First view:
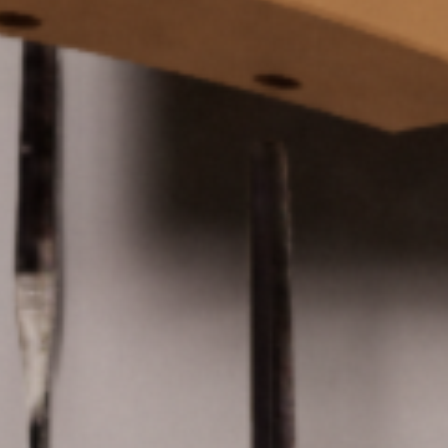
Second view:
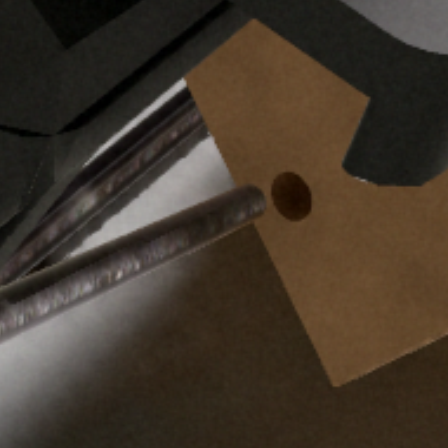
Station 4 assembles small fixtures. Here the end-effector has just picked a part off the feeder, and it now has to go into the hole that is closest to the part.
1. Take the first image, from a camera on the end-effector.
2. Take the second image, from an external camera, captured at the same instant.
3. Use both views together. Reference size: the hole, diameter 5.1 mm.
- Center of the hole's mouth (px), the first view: (276, 81)

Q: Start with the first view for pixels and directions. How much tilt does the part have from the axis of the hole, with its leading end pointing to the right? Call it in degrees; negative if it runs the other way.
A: -9

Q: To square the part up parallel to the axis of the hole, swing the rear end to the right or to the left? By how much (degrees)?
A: Left, 9 degrees
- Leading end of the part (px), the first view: (267, 141)
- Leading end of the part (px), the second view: (255, 199)
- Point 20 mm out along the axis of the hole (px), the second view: (166, 250)
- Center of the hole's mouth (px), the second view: (291, 196)
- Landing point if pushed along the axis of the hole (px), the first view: (277, 76)

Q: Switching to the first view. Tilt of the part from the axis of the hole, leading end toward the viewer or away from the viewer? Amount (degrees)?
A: Away, 14 degrees

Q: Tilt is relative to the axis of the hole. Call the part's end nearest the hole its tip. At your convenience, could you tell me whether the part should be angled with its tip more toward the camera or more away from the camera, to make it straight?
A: Toward
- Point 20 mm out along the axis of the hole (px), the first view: (248, 262)
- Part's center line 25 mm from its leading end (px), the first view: (271, 371)
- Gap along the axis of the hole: 7 mm
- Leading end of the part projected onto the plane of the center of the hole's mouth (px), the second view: (300, 180)
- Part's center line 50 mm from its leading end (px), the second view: (41, 296)

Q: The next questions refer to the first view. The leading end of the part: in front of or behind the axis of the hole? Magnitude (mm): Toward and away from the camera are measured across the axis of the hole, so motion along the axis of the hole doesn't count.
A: In front, 2 mm

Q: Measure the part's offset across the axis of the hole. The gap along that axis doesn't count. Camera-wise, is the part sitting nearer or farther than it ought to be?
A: nearer
